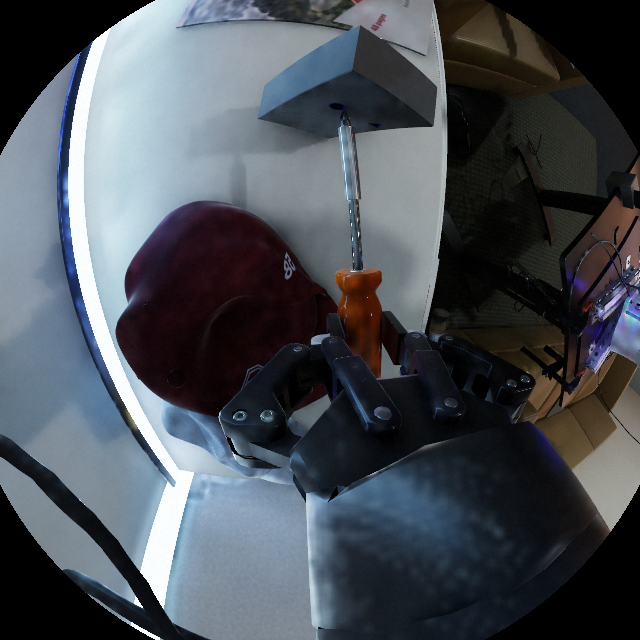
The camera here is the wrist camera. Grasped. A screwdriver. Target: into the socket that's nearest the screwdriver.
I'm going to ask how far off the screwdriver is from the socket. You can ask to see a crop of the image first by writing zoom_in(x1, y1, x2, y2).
zoom_in(290, 60, 390, 160)
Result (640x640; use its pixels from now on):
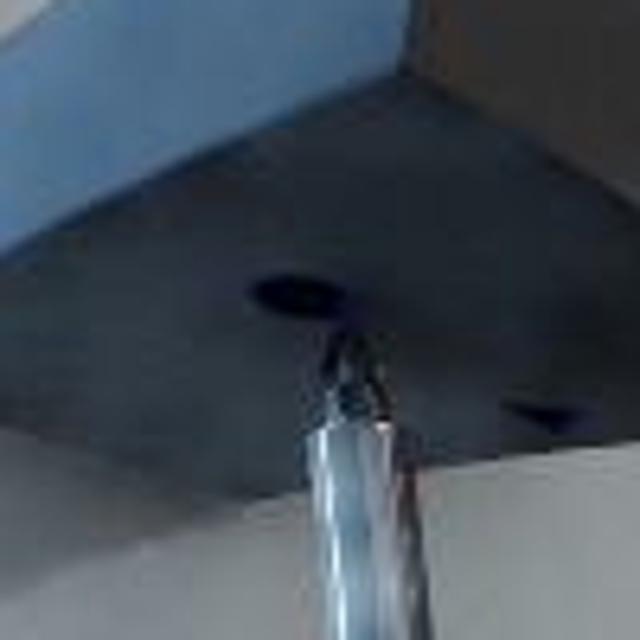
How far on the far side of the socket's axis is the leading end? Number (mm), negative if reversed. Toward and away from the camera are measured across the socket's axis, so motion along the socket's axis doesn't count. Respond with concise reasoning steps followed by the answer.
Leading end at (346, 327), socket at (306, 298)
Gap along the axis ≈ 3.8 mm
Pushed straight in, it lands at (351, 296)
Its miss has a component of 9.7 px towards the camera
Scale that way ≈ 3.8 px/mm
Offset = 9.7 / 3.8 = 2.6 mm
So: -2.6
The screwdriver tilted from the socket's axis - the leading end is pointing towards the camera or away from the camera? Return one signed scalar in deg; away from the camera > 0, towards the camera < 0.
3
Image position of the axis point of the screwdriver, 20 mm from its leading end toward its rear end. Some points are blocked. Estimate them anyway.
(367, 503)
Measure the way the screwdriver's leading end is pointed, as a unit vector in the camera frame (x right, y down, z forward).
[-0.09, -0.92, -0.37]
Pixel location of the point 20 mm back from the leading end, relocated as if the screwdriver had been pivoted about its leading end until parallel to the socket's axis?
(316, 503)
